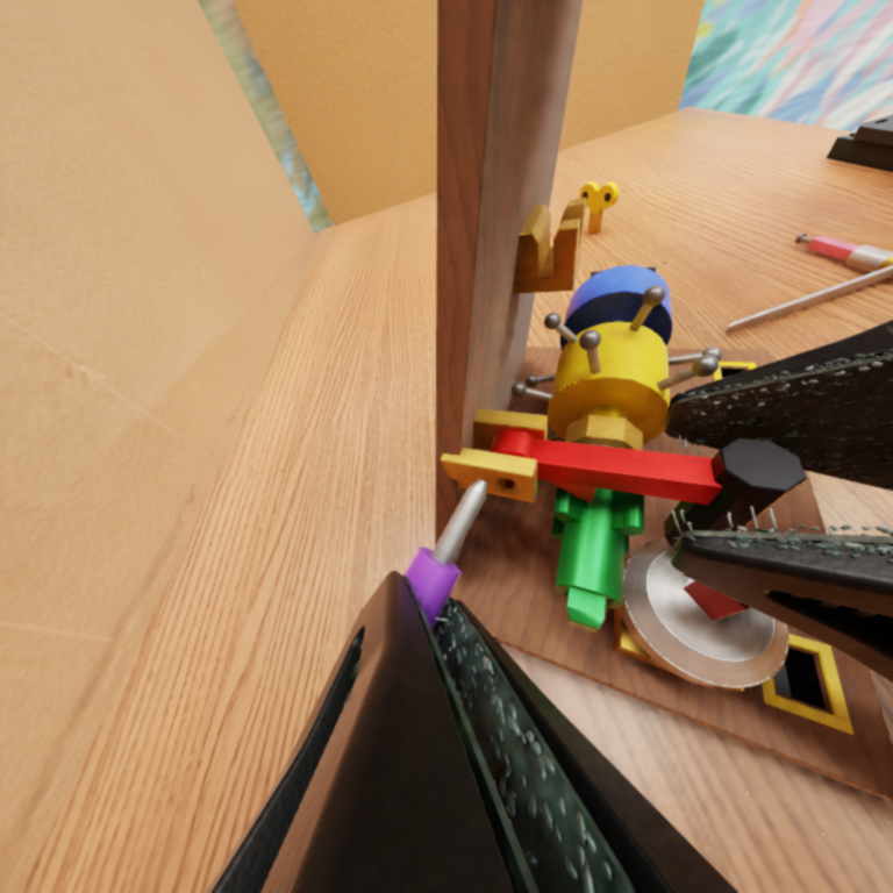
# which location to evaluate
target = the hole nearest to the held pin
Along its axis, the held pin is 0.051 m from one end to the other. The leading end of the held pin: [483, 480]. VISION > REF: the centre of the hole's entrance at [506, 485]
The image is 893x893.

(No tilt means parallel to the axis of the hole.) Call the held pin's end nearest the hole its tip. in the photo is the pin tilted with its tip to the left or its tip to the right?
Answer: right

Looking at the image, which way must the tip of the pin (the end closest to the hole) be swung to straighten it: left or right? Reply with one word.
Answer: left

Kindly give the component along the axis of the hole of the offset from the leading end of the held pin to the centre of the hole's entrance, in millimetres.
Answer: 3 mm

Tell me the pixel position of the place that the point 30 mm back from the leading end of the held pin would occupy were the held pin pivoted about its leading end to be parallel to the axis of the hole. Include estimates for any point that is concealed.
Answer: [448, 588]

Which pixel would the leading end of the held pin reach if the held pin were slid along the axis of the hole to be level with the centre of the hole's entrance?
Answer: [486, 472]

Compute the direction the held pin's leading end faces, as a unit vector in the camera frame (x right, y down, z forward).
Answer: [0.49, -0.86, 0.13]

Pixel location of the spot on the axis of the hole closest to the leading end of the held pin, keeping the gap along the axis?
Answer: [504, 493]

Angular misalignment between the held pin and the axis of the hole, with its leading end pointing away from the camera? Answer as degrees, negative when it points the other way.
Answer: -21

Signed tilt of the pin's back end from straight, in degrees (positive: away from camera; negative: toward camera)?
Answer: +21°

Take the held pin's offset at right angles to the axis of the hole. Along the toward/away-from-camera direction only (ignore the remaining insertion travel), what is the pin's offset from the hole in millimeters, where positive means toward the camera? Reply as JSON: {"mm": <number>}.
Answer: {"mm": 4}
